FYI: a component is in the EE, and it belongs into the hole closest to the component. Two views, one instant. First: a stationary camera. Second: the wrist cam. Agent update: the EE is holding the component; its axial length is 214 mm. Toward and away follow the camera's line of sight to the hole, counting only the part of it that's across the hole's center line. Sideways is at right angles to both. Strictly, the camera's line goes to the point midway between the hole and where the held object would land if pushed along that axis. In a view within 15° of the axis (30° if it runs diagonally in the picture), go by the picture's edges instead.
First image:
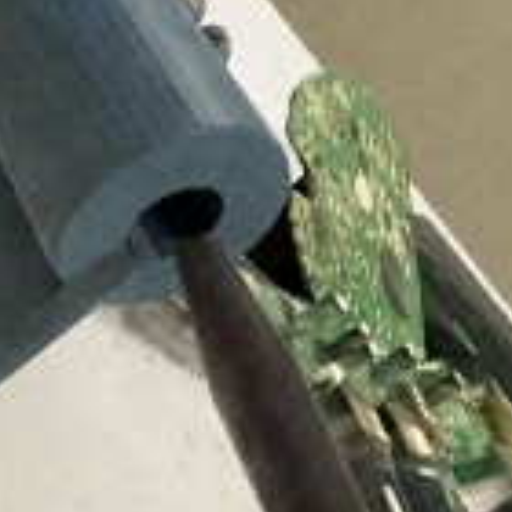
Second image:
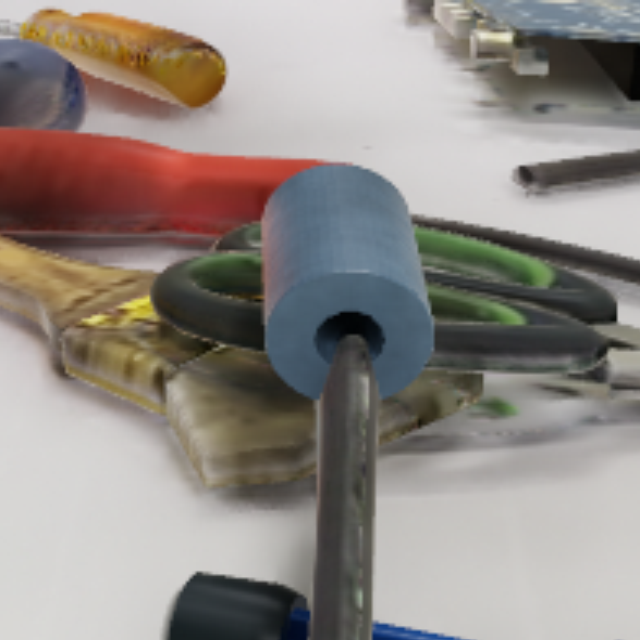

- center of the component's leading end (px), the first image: (193, 243)
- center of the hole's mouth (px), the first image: (175, 224)
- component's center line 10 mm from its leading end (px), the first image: (238, 352)
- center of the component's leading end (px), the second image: (352, 344)
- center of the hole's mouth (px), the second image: (349, 339)
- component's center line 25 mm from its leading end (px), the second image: (346, 459)
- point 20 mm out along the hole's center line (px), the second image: (357, 413)
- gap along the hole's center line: 2.3 mm
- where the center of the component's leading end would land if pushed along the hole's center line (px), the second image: (351, 336)
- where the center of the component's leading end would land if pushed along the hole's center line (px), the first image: (180, 222)
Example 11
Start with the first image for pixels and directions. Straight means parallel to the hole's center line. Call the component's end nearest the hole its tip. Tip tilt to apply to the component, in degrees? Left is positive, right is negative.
+7°
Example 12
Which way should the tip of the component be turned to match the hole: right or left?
Left
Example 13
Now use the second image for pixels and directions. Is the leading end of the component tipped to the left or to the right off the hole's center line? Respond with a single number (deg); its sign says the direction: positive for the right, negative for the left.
4
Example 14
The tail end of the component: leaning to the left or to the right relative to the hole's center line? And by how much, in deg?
4° left
